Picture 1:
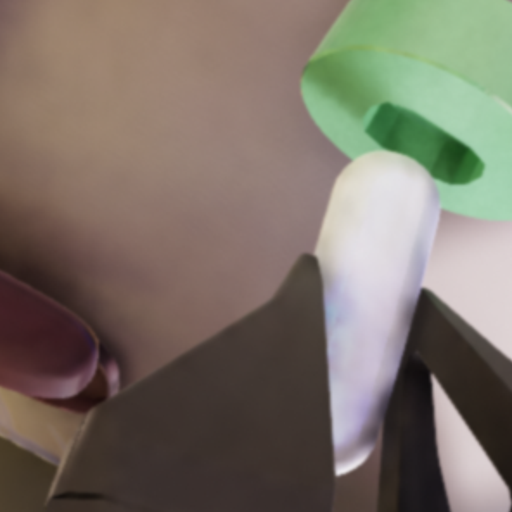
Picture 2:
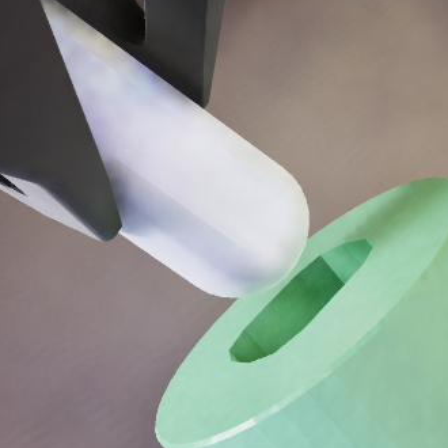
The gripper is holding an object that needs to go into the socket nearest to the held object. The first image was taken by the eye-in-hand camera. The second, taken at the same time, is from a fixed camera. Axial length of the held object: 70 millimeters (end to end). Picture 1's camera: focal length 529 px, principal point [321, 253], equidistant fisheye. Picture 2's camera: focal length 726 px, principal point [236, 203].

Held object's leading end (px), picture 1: [397, 157]
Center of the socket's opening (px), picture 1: [422, 146]
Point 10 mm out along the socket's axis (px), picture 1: [402, 183]
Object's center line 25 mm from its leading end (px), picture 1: [368, 268]
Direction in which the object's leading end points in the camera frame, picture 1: [0.27, -0.96, 0.10]
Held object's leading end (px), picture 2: [291, 263]
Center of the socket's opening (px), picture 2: [299, 298]
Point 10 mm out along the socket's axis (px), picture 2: [259, 251]
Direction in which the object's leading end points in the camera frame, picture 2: [0.80, 0.58, 0.15]
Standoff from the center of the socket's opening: 0.0048 m
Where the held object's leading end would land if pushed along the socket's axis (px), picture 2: [309, 284]
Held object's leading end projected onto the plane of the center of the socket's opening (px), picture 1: [407, 140]

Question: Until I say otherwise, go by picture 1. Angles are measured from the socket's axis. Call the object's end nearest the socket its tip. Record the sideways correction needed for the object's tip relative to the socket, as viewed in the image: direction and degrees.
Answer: Right, 13°

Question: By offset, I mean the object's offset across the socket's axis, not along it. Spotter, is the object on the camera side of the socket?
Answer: No

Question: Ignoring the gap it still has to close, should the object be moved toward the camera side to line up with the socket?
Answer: Yes

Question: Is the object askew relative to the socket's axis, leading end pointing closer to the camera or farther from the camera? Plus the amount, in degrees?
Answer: 6° closer

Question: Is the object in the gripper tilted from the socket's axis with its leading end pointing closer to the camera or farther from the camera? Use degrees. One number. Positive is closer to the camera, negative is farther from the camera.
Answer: 6
